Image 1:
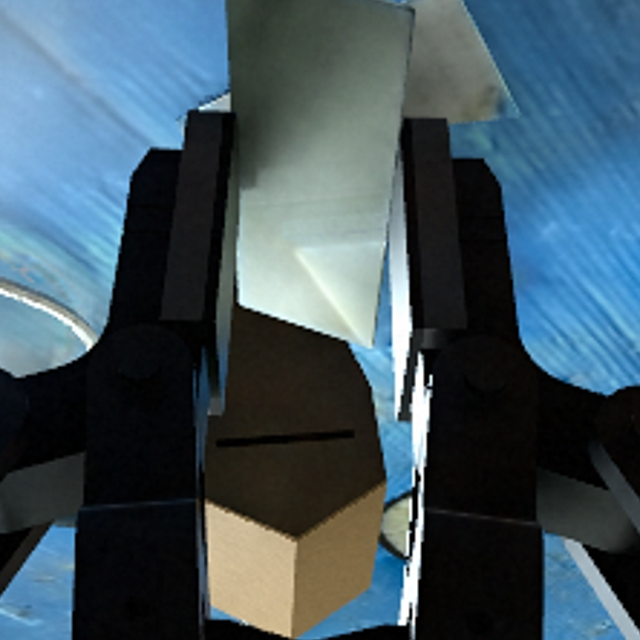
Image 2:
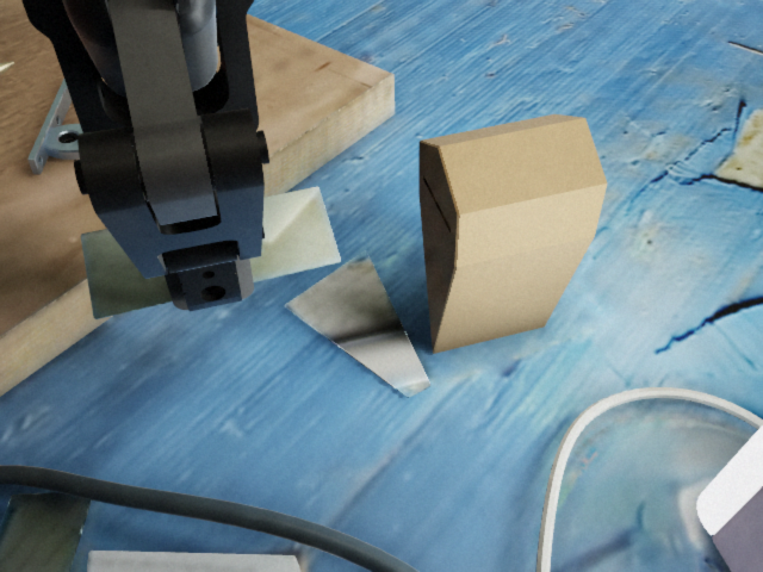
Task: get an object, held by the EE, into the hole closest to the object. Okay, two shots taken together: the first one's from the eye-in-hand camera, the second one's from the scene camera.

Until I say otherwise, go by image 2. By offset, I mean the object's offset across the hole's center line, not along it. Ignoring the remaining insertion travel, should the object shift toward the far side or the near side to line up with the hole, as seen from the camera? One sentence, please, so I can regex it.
It should shift toward the near side.
